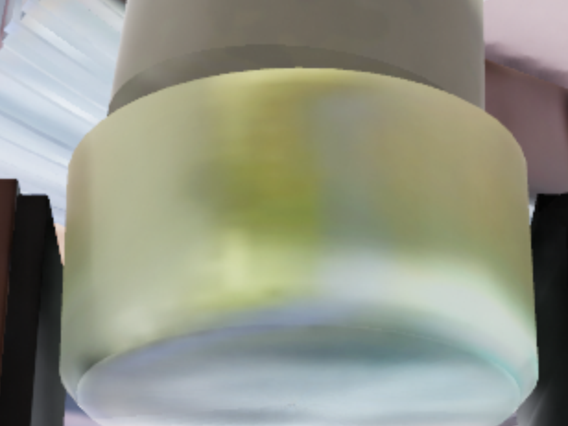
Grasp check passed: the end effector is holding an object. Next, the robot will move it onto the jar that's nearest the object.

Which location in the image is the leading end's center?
(293, 190)

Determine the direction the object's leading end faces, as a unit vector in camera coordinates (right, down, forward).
[0.03, -0.90, 0.44]

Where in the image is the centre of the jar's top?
(291, 143)

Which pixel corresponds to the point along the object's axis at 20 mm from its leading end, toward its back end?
(296, 375)

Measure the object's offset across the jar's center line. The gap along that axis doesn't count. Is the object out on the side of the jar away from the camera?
Yes

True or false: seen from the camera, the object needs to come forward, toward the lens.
True

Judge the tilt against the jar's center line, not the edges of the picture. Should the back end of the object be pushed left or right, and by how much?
Left, 5°

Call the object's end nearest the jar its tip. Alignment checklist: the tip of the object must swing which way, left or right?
right

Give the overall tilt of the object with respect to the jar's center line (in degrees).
5 deg
